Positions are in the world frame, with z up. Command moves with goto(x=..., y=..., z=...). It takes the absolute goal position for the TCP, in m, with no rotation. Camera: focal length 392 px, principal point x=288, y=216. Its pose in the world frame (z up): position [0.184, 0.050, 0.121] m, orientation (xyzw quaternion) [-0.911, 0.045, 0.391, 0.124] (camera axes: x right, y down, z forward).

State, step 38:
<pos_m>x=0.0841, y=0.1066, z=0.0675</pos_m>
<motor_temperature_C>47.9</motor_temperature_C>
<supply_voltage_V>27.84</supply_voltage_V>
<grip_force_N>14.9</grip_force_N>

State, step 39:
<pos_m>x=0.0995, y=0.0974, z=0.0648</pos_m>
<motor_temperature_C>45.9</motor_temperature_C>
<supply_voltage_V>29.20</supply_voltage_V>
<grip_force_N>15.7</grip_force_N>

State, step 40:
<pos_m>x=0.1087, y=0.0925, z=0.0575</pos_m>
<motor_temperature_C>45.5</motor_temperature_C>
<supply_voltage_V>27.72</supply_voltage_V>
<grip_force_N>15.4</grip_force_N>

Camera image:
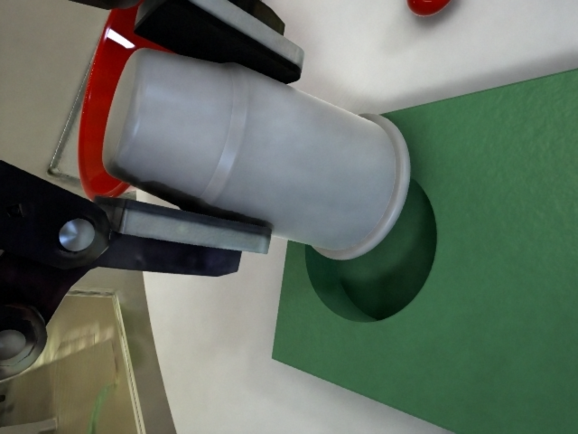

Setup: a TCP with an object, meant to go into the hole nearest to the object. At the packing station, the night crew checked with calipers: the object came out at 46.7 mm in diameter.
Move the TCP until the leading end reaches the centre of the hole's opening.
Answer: goto(x=0.1084, y=0.0760, z=0.0531)
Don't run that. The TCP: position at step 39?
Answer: x=0.0995, y=0.0974, z=0.0648
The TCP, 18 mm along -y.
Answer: goto(x=0.1087, y=0.0745, z=0.0575)
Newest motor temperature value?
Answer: 45.5 C
